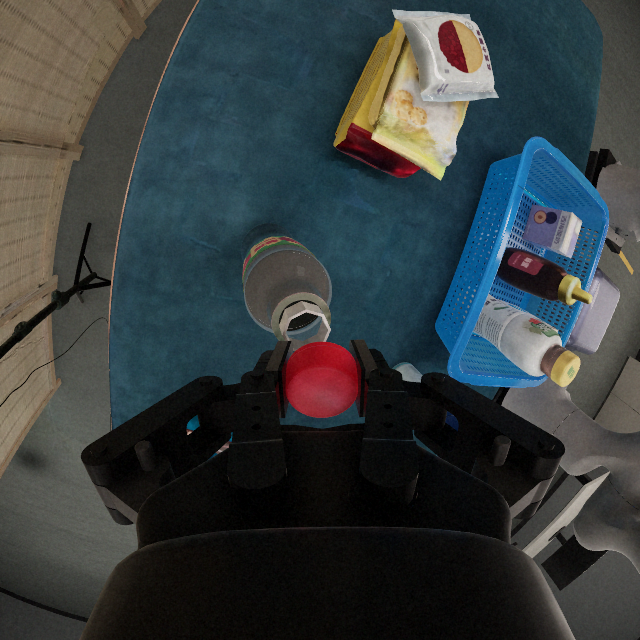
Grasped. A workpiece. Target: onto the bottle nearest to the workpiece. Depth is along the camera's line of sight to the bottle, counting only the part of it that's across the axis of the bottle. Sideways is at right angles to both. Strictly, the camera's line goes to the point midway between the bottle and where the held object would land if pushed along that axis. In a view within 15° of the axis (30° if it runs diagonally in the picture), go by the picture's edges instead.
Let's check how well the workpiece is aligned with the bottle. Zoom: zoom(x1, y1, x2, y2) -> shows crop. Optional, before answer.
zoom(260, 260, 410, 410)
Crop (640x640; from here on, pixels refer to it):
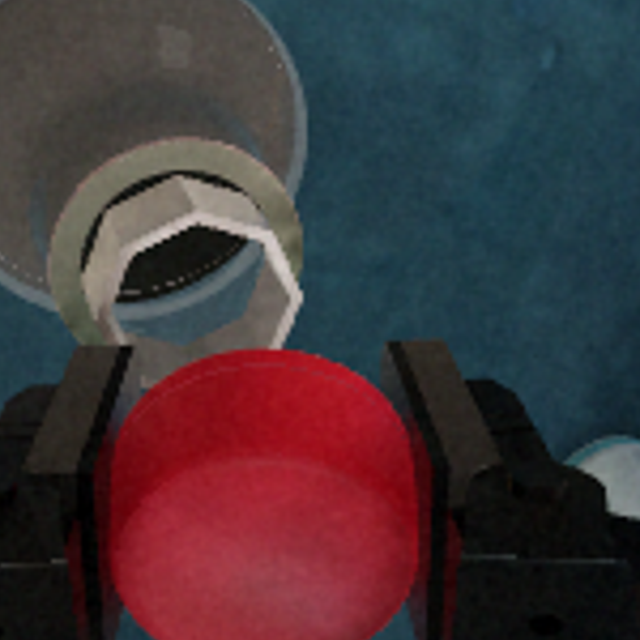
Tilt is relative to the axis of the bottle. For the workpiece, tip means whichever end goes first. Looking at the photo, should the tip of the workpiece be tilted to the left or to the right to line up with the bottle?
To the left.
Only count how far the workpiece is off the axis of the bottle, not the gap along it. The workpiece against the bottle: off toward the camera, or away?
away
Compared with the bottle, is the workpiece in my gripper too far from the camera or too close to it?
It's too far from the camera.
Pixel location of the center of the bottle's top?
(199, 309)
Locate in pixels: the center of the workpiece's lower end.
(262, 472)
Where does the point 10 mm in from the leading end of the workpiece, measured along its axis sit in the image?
(263, 535)
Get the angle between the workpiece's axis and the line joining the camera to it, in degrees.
38 degrees
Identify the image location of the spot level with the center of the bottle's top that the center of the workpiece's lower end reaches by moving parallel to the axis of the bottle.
(203, 344)
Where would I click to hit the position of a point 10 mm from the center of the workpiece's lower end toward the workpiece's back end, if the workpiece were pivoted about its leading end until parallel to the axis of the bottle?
(287, 526)
